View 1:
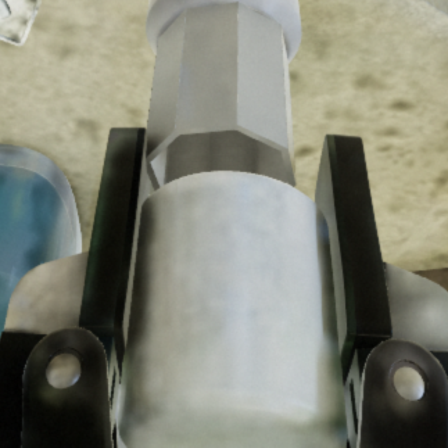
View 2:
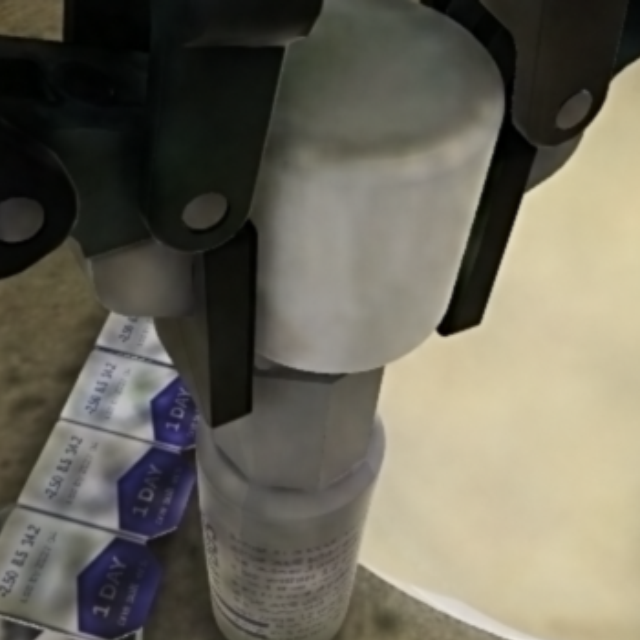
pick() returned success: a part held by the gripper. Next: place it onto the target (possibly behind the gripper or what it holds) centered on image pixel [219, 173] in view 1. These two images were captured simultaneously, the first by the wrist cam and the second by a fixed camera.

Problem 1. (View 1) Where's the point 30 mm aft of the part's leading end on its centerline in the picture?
(228, 400)

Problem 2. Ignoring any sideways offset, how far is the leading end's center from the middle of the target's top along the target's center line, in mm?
7.5 mm

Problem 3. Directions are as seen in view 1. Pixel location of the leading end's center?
(231, 220)

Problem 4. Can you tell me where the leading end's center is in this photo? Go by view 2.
(329, 285)

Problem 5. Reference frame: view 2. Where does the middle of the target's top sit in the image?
(300, 308)

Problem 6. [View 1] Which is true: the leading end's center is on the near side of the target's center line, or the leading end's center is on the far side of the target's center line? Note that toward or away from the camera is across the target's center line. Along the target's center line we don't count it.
far side

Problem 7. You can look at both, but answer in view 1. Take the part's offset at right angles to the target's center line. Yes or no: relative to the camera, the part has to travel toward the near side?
Yes

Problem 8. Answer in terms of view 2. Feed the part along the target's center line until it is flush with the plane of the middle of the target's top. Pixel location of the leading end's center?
(326, 318)

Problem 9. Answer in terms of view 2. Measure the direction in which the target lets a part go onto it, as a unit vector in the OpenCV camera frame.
[-0.09, 0.54, 0.84]

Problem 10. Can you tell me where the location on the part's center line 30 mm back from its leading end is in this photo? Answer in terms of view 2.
(348, 116)

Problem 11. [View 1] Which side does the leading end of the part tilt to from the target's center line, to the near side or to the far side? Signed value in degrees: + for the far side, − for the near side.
-1

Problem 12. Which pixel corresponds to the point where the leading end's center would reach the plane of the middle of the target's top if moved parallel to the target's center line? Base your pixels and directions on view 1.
(232, 184)

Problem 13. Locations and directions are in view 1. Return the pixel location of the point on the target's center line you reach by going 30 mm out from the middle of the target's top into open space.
(214, 336)

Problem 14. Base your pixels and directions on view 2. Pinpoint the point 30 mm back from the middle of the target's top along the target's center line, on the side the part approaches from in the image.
(311, 153)
